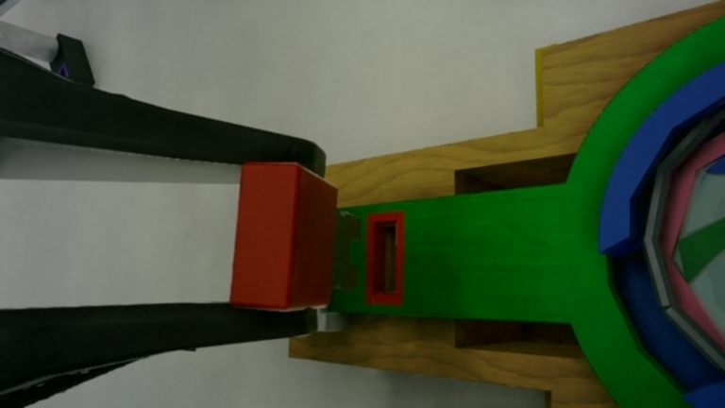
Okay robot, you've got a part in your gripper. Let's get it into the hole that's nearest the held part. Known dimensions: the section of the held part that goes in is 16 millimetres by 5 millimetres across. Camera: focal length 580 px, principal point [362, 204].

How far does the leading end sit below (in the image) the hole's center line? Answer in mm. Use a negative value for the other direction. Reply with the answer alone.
-0.1
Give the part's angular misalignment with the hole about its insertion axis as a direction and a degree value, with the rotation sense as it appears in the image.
clockwise 3 deg
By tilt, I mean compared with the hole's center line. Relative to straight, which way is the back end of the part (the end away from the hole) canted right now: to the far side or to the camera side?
Camera side
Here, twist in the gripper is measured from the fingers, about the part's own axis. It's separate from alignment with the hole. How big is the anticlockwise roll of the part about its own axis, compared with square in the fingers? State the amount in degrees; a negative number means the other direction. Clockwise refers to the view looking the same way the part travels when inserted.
-2
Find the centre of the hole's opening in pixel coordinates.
[384, 257]
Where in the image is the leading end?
[353, 254]
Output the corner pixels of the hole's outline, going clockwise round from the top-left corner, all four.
[375, 223], [395, 222], [394, 293], [373, 293]
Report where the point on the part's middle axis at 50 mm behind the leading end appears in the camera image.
[269, 235]
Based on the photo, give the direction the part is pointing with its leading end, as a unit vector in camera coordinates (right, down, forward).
[0.24, 0.14, 0.96]
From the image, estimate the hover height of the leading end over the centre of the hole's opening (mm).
12.1 mm
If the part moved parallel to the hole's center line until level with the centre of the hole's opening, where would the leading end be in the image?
[385, 257]
